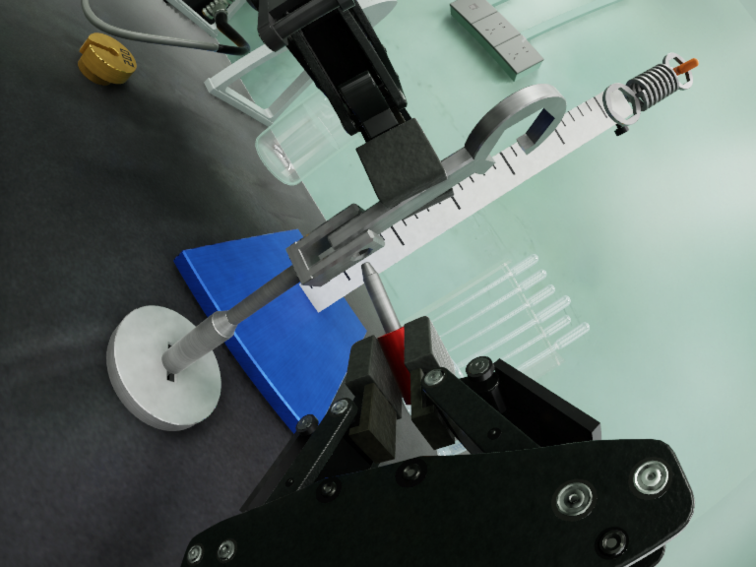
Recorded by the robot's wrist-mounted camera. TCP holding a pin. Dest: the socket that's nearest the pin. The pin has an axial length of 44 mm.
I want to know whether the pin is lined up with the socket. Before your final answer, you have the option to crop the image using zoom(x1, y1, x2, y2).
zoom(270, 190, 430, 350)
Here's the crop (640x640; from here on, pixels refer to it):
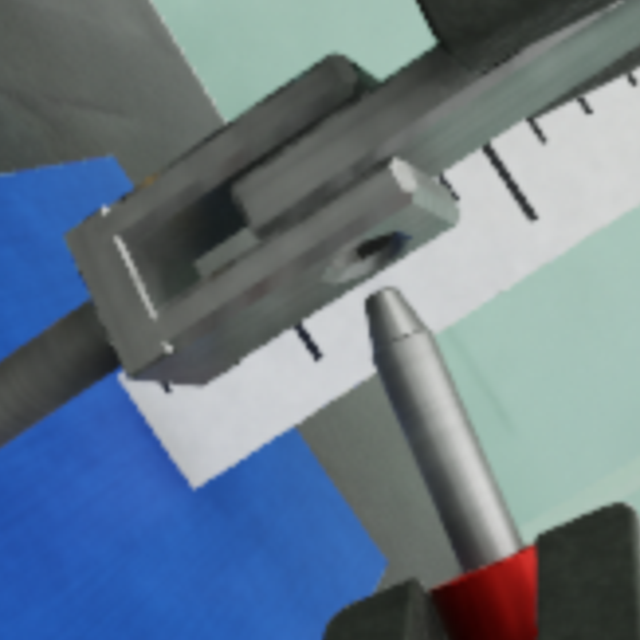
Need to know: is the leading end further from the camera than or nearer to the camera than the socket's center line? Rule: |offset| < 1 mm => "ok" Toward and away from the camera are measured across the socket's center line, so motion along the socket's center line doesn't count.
Further
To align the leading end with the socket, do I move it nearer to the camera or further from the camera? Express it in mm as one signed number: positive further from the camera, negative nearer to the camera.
-2.5
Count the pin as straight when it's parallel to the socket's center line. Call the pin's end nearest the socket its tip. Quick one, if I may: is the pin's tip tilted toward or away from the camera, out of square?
Toward
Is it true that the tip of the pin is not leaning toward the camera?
No
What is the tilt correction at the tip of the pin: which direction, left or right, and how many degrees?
Left, 4°
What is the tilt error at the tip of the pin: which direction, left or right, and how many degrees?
Right, 4°
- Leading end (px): [379, 292]
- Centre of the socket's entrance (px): [365, 256]
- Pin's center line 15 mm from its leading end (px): [458, 476]
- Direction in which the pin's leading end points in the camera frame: [-0.39, -0.91, 0.12]
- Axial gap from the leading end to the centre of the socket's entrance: 2.2 mm
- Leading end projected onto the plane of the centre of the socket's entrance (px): [366, 267]
